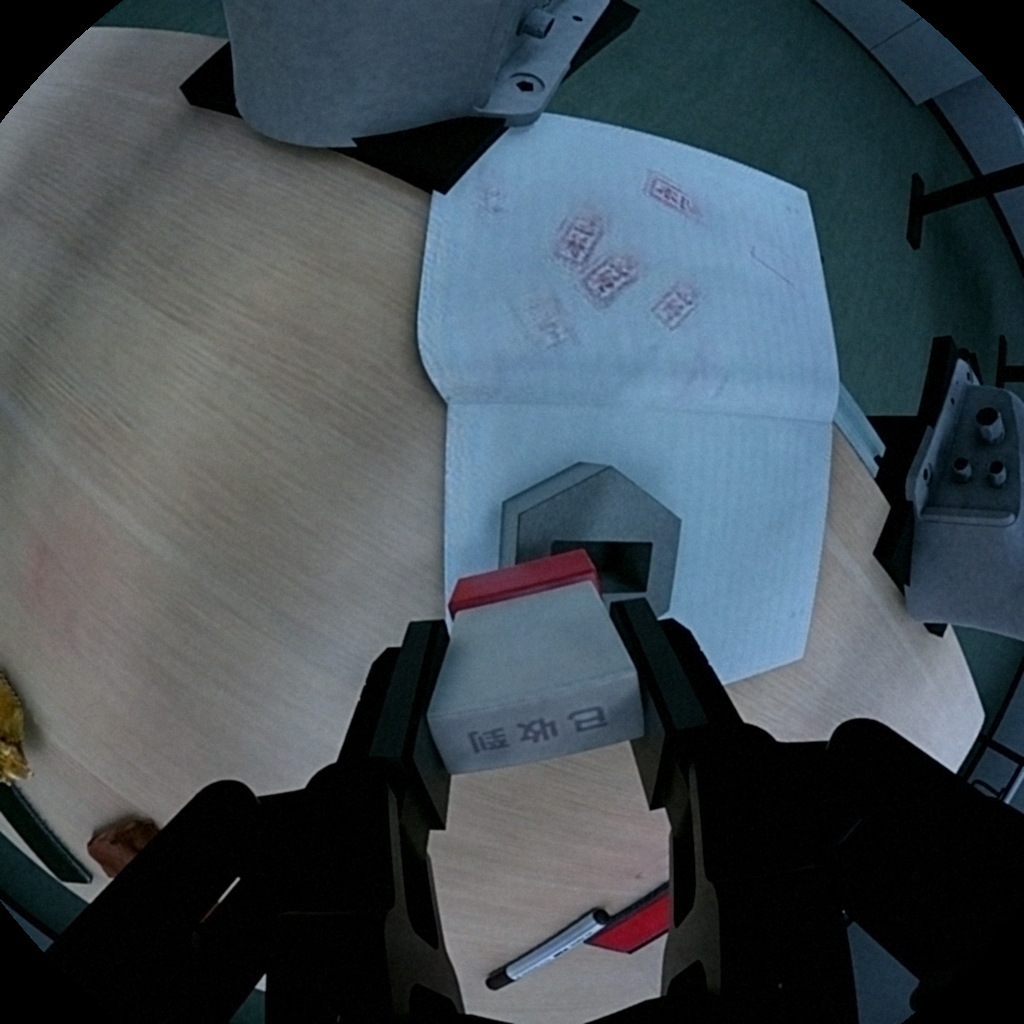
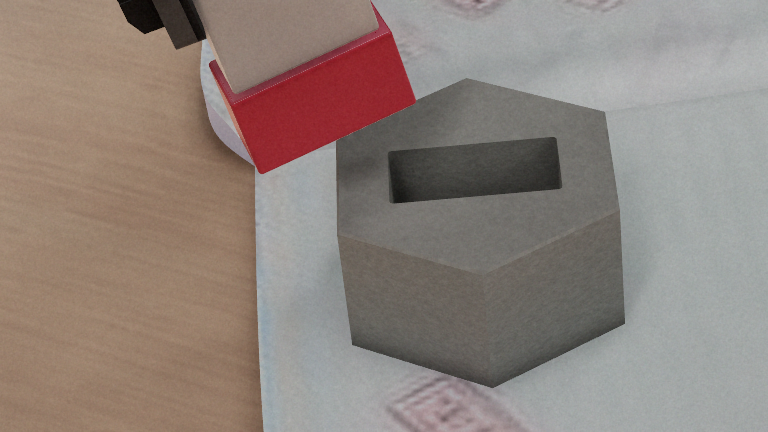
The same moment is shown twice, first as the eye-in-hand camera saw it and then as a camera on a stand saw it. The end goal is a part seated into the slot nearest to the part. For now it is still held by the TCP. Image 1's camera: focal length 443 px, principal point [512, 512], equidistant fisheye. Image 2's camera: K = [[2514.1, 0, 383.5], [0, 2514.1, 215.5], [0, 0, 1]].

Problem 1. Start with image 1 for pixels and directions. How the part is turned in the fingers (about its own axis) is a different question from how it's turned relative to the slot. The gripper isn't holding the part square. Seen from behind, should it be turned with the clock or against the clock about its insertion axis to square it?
It should be turned with the clock.

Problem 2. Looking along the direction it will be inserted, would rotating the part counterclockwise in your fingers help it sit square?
No

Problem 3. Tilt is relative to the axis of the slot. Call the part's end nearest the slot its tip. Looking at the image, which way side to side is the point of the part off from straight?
Right

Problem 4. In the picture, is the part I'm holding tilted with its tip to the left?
No

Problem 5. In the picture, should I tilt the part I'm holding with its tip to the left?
Yes

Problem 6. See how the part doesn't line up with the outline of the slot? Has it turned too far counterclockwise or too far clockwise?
counterclockwise

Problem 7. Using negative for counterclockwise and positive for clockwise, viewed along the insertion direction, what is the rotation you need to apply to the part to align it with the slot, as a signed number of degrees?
+18.2°

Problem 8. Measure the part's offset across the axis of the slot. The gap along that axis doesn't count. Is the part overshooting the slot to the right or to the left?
left

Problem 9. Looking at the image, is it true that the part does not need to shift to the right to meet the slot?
No
